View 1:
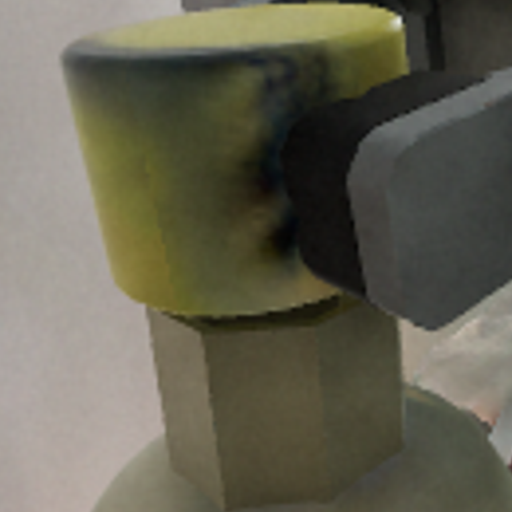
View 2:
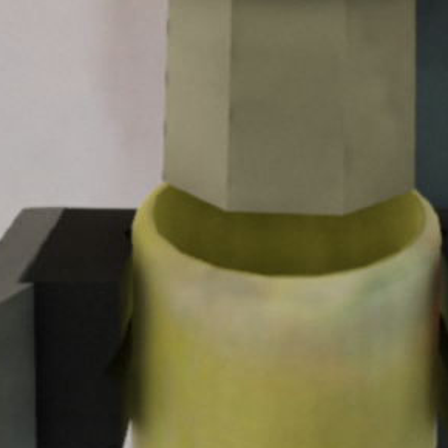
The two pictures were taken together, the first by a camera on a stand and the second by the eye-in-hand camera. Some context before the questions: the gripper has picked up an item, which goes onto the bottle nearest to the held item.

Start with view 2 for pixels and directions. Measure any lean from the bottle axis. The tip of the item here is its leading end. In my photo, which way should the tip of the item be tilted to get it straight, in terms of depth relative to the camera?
Away from the camera
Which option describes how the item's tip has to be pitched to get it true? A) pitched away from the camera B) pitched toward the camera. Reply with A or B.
A
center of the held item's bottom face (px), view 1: (276, 243)
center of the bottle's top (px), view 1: (280, 274)
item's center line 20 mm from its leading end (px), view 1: (247, 72)
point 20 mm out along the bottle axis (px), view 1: (263, 104)
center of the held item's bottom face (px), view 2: (286, 203)
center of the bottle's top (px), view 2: (289, 169)
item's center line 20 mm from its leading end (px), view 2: (284, 382)
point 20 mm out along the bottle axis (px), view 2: (286, 354)
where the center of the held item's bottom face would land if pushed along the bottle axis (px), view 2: (287, 169)
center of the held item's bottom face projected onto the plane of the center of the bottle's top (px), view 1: (279, 273)
